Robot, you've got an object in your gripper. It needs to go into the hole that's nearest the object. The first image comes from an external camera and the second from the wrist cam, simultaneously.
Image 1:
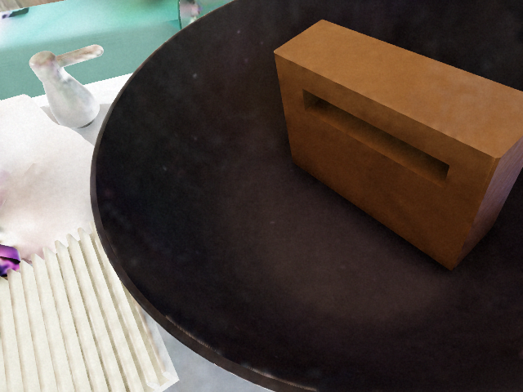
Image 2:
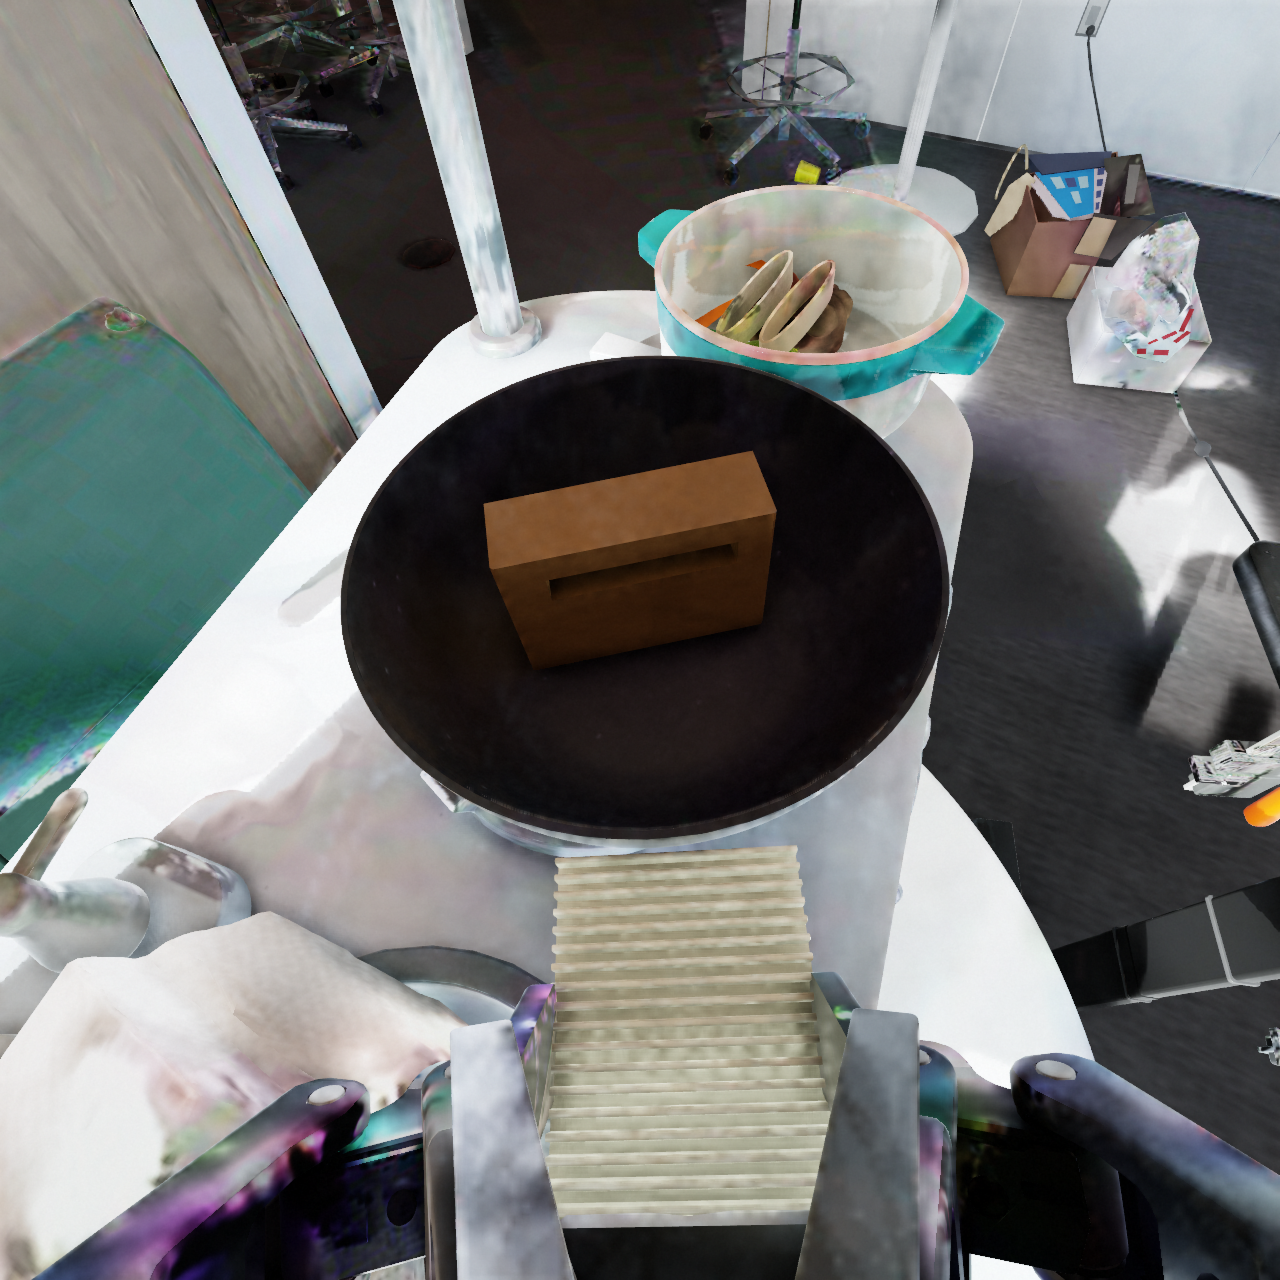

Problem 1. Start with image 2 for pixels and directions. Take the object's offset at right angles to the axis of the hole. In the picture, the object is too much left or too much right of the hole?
Too much left

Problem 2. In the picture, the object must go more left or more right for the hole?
More right

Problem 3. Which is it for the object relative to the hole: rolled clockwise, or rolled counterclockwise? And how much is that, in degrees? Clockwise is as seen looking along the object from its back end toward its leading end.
1 degree counterclockwise

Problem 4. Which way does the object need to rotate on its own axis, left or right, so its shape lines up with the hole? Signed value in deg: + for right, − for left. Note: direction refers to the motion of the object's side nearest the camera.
1

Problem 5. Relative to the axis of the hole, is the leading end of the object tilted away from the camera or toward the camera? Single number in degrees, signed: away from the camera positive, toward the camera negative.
0

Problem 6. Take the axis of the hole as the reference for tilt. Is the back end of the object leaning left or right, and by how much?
Left, 9°
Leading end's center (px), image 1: [135, 285]
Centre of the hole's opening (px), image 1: [365, 133]
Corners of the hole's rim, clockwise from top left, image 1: [302, 88], [449, 165], [443, 188], [304, 110]
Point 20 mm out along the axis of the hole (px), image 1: [324, 167]
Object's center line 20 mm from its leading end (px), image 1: [69, 326]
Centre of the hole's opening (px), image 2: [643, 571]
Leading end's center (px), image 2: [675, 855]
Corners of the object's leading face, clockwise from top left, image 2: [554, 857], [797, 844], [793, 853], [561, 865]
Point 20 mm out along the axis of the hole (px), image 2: [656, 624]
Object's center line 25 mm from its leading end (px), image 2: [681, 970]
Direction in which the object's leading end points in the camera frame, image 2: [-0.03, -0.85, 0.52]
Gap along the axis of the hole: 86.1 mm
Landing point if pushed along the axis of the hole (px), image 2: [614, 576]
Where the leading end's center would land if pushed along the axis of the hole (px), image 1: [345, 121]
